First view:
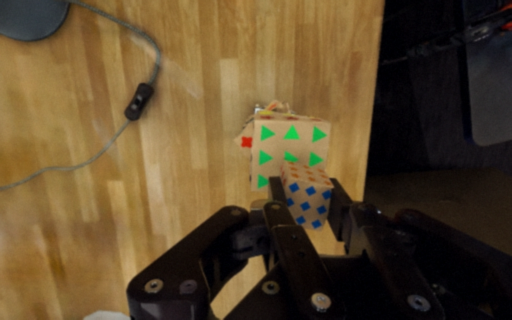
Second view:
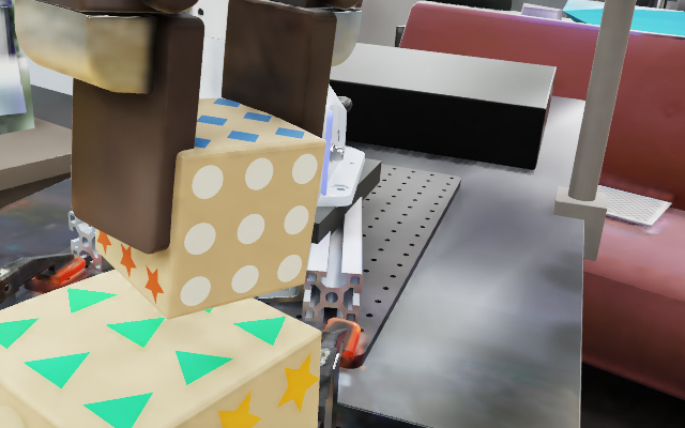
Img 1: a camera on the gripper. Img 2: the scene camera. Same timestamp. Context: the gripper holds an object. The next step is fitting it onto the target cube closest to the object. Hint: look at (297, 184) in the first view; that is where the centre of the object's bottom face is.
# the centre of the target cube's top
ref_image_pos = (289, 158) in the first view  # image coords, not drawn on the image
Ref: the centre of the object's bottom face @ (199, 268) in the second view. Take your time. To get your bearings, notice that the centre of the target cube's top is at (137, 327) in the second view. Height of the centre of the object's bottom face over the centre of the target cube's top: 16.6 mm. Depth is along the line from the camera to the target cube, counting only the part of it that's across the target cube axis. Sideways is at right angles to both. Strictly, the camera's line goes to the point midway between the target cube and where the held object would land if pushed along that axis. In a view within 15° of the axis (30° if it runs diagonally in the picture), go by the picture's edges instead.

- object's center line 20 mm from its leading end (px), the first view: (302, 197)
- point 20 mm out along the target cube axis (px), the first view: (292, 166)
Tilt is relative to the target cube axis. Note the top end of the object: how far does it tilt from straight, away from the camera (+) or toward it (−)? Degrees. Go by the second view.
-2°
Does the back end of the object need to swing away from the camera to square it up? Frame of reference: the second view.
Yes
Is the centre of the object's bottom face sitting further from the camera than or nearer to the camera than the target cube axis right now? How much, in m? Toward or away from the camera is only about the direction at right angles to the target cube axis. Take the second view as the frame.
0.007 m nearer
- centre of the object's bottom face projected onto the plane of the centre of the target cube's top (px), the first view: (294, 176)
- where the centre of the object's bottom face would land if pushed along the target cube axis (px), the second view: (199, 342)
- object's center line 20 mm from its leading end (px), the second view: (207, 172)
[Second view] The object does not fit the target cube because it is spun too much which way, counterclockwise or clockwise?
clockwise
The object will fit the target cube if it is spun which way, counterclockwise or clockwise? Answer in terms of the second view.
counterclockwise
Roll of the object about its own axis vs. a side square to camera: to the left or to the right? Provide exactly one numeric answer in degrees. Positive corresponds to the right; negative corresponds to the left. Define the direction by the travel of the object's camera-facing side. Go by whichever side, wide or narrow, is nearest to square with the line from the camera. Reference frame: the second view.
32
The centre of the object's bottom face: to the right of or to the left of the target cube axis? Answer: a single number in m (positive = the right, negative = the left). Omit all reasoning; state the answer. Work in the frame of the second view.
0.012
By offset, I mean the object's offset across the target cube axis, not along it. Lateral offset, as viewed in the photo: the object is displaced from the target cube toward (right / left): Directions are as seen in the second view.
Right
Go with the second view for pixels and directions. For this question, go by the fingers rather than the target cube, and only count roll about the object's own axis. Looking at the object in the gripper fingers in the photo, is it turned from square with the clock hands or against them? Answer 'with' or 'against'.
with
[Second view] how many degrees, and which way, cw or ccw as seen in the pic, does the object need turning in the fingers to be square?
13° ccw
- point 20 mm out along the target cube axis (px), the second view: (133, 239)
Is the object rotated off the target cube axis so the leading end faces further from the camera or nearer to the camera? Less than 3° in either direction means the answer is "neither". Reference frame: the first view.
nearer
